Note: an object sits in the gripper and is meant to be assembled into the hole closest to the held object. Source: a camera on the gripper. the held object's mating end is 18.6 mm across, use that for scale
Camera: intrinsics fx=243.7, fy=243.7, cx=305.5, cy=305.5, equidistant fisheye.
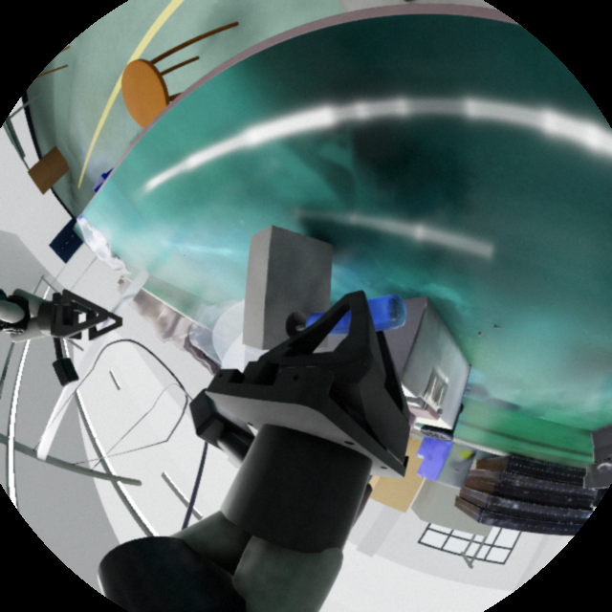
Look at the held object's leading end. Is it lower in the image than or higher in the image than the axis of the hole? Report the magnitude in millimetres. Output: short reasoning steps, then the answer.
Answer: Leading end at (297,328), hole at (297,325)
Gap along the axis ≈ 2.5 mm
Pushed straight in, it lands at (295,328)
Its miss has a component of 2.6 px down in the image
Scale that way ≈ 1.22 px/mm
Offset = 2.6 / 1.22 = 2.1 mm
=> 2.1 mm lower
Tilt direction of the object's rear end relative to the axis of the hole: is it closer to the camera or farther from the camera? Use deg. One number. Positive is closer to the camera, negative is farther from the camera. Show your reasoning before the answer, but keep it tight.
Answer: Leading end at (297,328)
50 mm back along its center line: (351,319)
If it were straight, that would be at (343,332)
The difference has a component of 8.5 px farther from the camera
At about 0.98 px/mm, that's 8.5 / 0.98 = 8.7 mm
Its rear end leans asin(8.7 / 50) = 10° that way, so its leading end points closer to the camera
=> -10
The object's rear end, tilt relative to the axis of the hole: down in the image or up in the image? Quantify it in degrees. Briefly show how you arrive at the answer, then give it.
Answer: Leading end at (297,328)
50 mm back along its center line: (351,319)
If it were straight, that would be at (343,332)
The difference has a component of 14.5 px up in the image
At about 1.49 px/mm, that's 14.5 / 1.49 = 9.7 mm
Its rear end leans asin(9.7 / 50) = 11° that way, so its leading end points down in the image
=> 11° up
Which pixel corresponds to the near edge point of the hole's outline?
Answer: (285,324)
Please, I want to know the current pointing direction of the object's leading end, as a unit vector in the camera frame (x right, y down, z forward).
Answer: [-0.76, 0.18, 0.63]
